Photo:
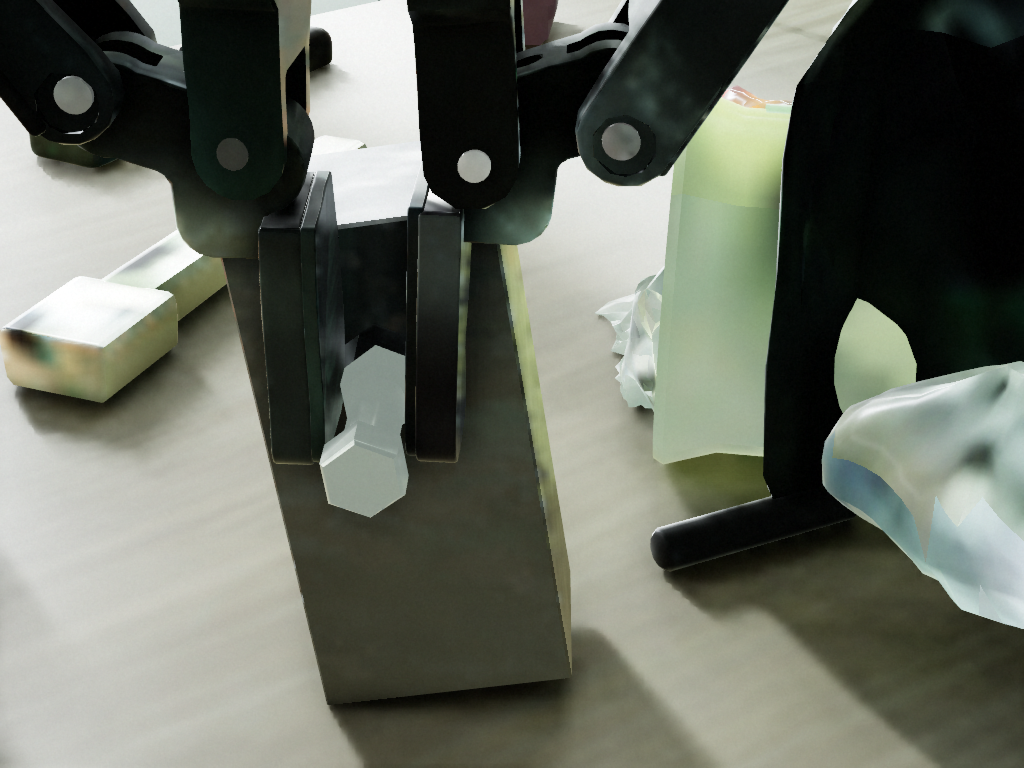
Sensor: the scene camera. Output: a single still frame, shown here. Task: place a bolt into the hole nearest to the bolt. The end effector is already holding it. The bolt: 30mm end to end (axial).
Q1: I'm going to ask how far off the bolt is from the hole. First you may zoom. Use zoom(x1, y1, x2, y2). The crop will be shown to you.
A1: zoom(220, 280, 470, 530)
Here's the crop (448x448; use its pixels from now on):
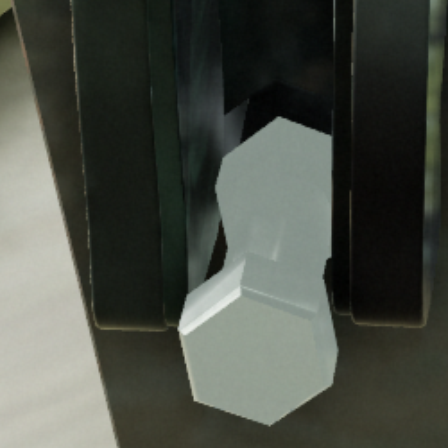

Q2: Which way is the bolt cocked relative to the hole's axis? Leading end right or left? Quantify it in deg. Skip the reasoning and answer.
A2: Right, 1 degree

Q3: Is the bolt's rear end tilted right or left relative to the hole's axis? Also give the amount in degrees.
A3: Left, 1 degree
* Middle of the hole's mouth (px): (289, 149)
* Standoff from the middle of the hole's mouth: 1.5 mm

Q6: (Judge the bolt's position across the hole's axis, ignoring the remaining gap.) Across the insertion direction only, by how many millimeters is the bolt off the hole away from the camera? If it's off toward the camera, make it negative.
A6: +1.9 mm
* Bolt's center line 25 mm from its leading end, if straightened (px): (266, 333)
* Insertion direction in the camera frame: [0.02, -0.46, 0.89]
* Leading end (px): (292, 180)

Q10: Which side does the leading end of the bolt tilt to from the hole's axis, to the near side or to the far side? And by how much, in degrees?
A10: Far side, 1 degree

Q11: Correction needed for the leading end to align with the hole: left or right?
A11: Left

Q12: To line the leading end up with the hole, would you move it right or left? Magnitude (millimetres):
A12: Left, 0.7 mm
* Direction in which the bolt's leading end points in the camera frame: [0.03, -0.44, 0.90]
